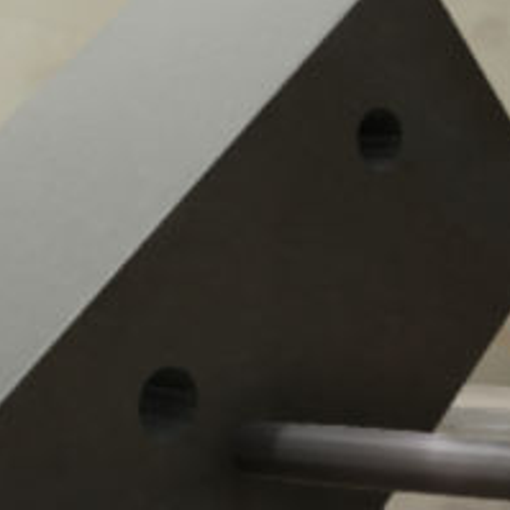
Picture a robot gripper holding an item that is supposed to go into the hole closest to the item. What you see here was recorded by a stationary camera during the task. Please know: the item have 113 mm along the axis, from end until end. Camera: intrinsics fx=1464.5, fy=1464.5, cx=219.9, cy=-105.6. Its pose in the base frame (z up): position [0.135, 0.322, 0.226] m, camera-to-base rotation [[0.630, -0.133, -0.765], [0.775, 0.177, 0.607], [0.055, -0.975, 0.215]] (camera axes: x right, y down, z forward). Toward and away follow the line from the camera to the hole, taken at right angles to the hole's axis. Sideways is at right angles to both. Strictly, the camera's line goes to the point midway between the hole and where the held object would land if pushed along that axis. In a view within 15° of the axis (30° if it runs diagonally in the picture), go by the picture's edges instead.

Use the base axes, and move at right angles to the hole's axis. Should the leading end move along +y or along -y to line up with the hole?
-y
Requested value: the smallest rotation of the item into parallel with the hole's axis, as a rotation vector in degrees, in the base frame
[0, 5, -4]
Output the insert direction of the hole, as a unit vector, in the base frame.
[-1.00, 0.00, 0.00]
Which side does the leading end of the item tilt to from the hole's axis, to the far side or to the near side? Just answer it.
near side
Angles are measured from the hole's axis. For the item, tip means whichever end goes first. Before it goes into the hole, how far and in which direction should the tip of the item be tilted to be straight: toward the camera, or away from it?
3° away from the camera
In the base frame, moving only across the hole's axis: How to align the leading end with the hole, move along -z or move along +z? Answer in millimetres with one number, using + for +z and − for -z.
4.0
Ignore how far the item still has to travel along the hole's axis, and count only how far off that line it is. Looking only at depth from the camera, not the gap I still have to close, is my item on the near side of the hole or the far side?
It's on the far side.
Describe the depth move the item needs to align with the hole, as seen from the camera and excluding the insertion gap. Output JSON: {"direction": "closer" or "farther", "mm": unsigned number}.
{"direction": "closer", "mm": 8.7}
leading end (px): [242, 448]
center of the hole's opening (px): [168, 403]
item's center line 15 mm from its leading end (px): [368, 458]
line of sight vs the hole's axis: 38°
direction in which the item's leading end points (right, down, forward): [-0.68, 0.21, 0.70]
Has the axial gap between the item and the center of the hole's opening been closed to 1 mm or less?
yes
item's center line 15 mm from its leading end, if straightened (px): [359, 476]
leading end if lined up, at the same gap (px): [174, 404]
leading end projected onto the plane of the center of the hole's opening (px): [236, 446]
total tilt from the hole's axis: 6°
